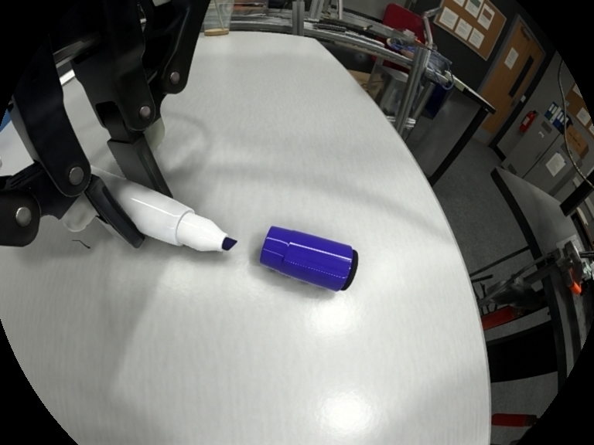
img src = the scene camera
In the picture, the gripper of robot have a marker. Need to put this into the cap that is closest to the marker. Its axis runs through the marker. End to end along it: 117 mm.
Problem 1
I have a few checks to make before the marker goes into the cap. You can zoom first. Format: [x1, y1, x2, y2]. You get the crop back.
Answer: [160, 180, 330, 350]
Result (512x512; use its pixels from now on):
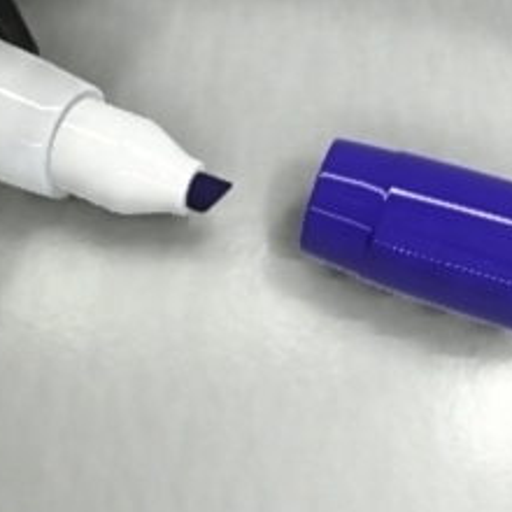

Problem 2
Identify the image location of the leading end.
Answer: [230, 195]

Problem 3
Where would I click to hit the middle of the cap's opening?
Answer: [318, 194]

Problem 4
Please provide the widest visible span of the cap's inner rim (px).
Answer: 103

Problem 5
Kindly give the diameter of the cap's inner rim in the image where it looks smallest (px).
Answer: 11

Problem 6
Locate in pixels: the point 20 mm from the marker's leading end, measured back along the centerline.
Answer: [88, 140]

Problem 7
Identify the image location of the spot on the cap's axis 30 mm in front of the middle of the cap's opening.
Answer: [102, 118]

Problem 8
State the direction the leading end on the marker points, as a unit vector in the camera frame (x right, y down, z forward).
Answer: [0.95, 0.32, 0.00]

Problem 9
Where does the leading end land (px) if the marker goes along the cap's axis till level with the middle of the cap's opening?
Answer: [306, 222]

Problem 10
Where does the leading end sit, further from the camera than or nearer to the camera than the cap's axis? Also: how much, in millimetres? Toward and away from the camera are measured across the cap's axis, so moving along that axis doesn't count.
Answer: Hard to tell from this view: somewhere between 10 mm nearer and 1 mm further. A closer look or another angle would help.

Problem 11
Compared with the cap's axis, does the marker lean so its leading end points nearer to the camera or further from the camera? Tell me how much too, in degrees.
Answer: 0°
